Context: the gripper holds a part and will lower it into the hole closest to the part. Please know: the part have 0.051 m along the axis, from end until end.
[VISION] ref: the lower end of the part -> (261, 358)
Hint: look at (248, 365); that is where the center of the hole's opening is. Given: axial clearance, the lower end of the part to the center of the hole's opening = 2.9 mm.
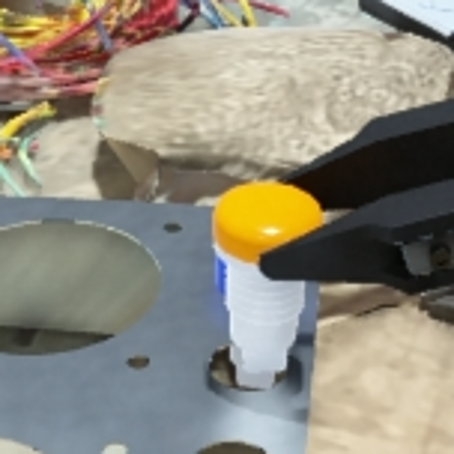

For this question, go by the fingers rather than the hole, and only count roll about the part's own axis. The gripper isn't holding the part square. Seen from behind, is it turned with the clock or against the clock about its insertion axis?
It's turned against the clock.

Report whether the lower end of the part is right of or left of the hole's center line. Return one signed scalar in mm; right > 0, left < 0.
4

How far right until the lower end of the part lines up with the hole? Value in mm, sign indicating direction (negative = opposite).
-4

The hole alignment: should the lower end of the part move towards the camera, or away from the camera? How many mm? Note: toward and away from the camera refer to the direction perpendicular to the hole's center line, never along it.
0 mm

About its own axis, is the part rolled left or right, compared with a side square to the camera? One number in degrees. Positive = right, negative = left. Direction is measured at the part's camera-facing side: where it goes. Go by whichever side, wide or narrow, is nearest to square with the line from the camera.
9

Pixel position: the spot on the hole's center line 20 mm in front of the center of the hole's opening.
(250, 307)

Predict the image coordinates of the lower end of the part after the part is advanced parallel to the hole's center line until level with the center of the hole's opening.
(261, 366)

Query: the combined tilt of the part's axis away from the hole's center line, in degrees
1°
